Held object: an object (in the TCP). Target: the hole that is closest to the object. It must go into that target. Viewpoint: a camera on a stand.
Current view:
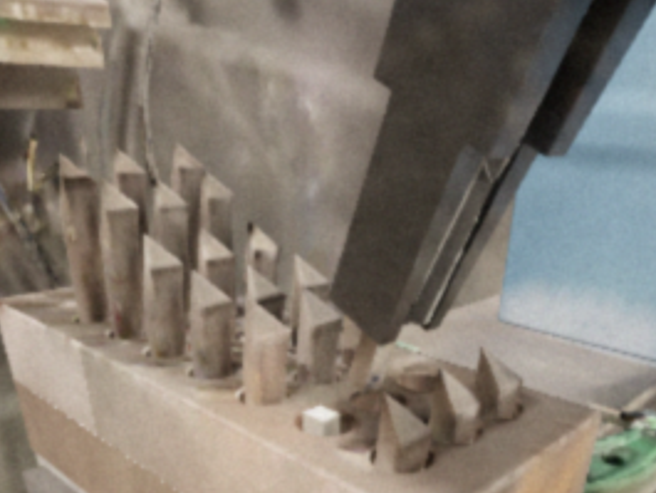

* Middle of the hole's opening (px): (378, 400)
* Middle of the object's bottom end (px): (365, 385)
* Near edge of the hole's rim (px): (377, 411)
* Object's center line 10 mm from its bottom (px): (377, 347)
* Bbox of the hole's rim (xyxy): [352, 389, 403, 411]
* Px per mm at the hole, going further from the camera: 1.8
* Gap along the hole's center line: 3.6 mm
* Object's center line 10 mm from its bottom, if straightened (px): (366, 342)
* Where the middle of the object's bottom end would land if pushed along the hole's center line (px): (364, 399)
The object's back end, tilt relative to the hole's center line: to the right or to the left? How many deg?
14° right
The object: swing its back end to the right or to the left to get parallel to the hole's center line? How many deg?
14° left
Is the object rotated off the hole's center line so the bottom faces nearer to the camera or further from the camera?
Further
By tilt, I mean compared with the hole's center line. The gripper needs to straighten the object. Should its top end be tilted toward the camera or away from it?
away
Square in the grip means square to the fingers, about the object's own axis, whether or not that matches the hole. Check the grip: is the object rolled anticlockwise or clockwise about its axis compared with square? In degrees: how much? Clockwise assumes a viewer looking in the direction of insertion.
Hard to tell from this view: somewhere between 27° clockwise and 17° anticlockwise. A closer look or another angle would help.
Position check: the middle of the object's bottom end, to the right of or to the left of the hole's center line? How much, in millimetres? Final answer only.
3.1 mm left
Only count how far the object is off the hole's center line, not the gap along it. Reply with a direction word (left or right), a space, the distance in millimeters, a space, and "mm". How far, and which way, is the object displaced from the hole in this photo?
left 3.1 mm
